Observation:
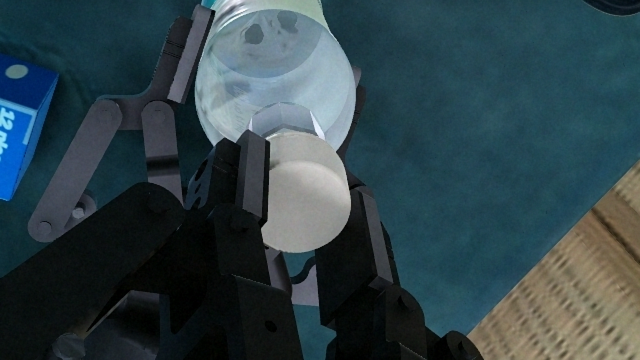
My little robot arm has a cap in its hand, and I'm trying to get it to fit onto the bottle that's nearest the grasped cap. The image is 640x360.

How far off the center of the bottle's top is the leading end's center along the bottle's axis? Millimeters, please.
3 mm
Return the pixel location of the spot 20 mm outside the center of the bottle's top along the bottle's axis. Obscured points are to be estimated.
[294, 197]
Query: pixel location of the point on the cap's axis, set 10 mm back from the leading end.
[294, 193]
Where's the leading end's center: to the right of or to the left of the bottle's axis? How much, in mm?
0 mm
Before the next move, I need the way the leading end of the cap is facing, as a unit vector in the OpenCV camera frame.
[-0.11, -0.50, 0.86]
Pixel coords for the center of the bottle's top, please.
[287, 162]
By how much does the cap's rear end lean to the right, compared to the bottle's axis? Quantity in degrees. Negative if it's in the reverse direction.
-1.2
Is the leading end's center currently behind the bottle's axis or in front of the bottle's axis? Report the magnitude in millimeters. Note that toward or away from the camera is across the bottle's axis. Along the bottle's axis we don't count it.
3 mm behind
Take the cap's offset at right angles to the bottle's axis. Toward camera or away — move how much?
3 mm toward the camera.
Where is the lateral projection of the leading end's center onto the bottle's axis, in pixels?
[288, 167]
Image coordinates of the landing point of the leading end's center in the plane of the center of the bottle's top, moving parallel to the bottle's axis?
[291, 170]
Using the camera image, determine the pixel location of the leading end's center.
[292, 176]
